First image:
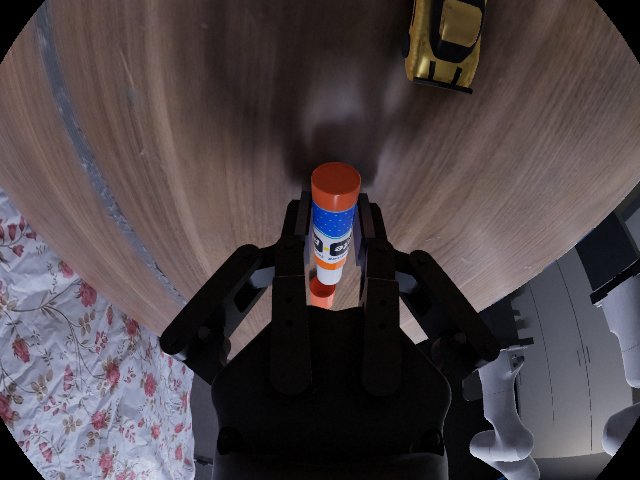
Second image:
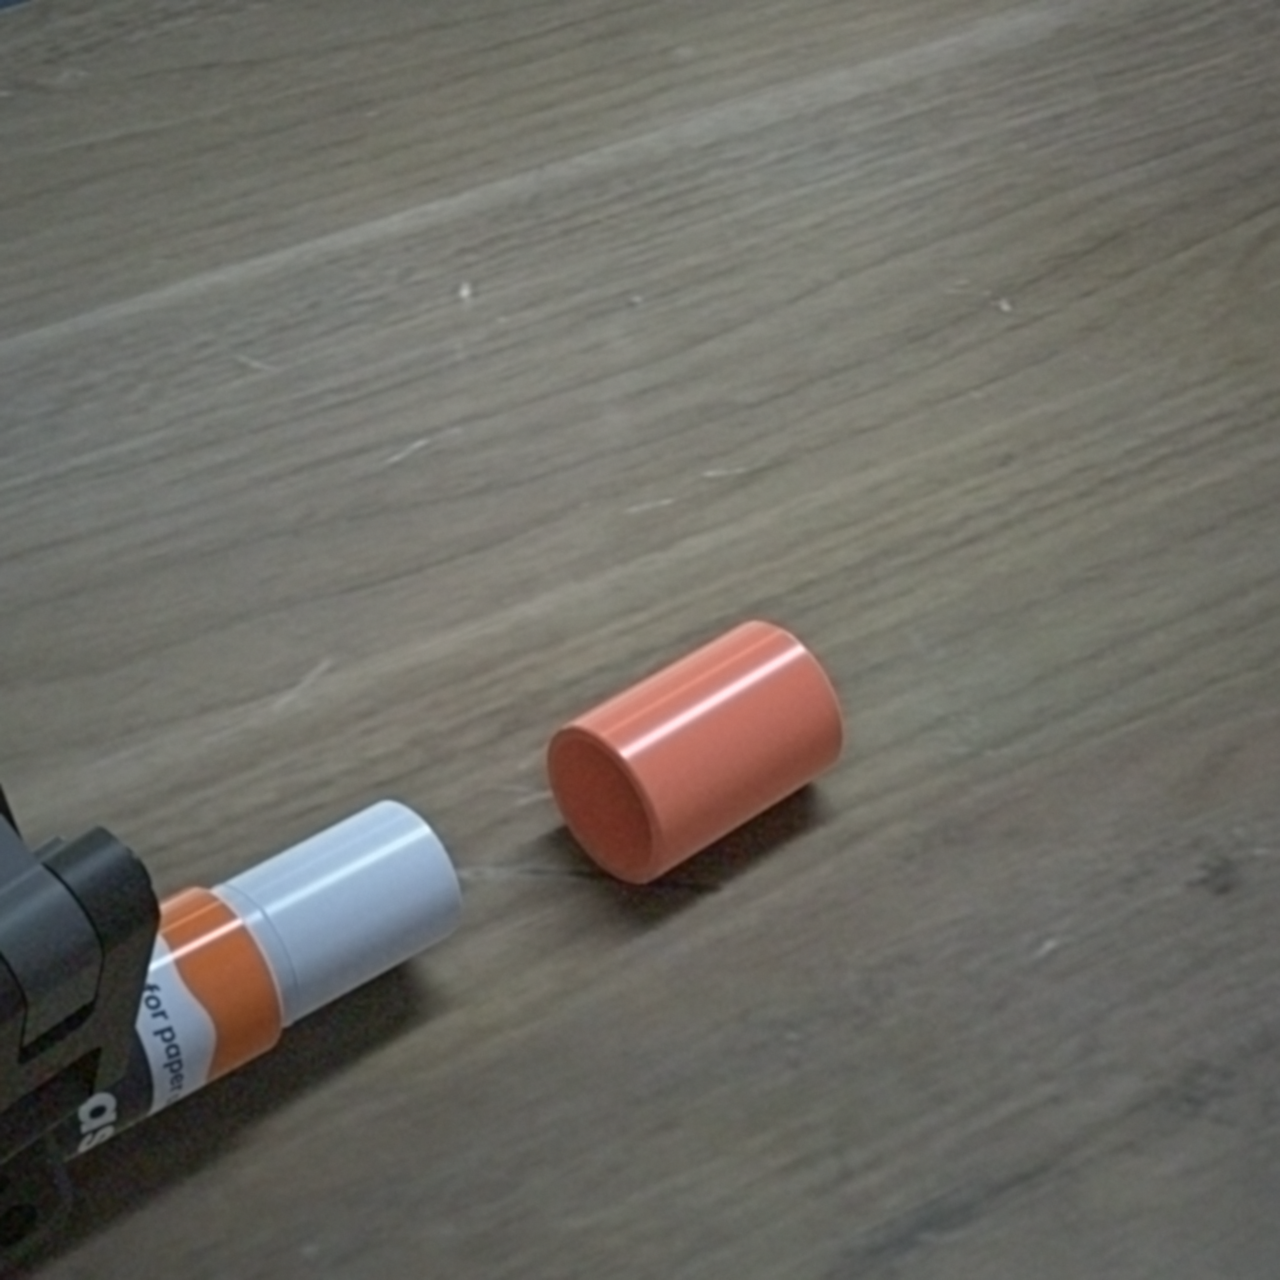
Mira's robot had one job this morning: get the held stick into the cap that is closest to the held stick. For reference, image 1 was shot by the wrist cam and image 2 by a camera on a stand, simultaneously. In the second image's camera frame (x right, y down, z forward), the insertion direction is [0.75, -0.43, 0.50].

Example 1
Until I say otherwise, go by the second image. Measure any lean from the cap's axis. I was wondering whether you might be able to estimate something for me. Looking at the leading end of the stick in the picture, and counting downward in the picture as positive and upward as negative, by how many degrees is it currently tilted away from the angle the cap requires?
+2.0°
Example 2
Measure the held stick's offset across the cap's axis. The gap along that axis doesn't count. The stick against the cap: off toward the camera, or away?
away
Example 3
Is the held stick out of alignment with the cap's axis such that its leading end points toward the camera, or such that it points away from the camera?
away
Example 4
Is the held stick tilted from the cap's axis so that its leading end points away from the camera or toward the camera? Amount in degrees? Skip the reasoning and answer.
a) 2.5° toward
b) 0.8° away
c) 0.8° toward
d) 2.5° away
d
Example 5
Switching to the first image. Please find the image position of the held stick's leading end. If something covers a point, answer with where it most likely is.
(329, 273)
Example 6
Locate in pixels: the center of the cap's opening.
(322, 285)
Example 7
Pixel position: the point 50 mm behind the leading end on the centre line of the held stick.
(331, 242)
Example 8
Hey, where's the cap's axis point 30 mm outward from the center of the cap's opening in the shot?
(323, 270)
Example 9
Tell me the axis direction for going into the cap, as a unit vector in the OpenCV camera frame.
[0.00, 0.59, 0.81]
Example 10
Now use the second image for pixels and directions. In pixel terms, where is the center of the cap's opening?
(602, 805)
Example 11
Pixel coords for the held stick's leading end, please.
(414, 868)
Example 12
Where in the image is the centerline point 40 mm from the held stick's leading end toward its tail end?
(177, 995)
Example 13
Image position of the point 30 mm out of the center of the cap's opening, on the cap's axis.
(437, 904)
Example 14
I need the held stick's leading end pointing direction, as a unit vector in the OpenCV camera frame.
[0.75, -0.38, 0.54]
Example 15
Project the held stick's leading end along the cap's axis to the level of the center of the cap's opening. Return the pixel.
(578, 772)
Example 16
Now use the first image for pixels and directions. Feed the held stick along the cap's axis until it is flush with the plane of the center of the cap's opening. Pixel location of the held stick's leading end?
(328, 288)
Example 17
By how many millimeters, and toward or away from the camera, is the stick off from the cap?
2.6 mm toward the camera.
